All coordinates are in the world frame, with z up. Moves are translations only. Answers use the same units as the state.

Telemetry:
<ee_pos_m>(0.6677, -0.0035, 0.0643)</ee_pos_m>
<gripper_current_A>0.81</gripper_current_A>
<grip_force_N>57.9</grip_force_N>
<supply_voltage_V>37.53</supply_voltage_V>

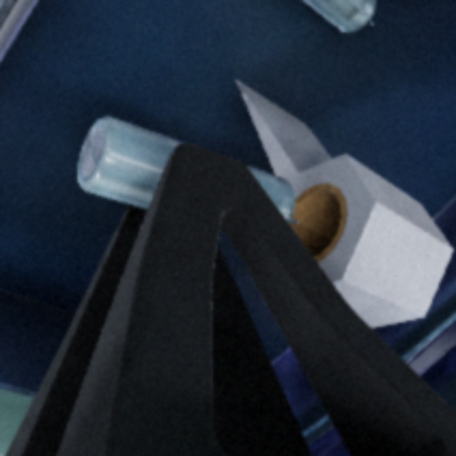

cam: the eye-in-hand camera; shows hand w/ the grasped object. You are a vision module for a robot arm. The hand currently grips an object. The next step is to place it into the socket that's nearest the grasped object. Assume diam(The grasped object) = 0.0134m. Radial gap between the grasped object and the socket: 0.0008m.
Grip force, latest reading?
57.9 N
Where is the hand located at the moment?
(0.6677, -0.0035, 0.0643)
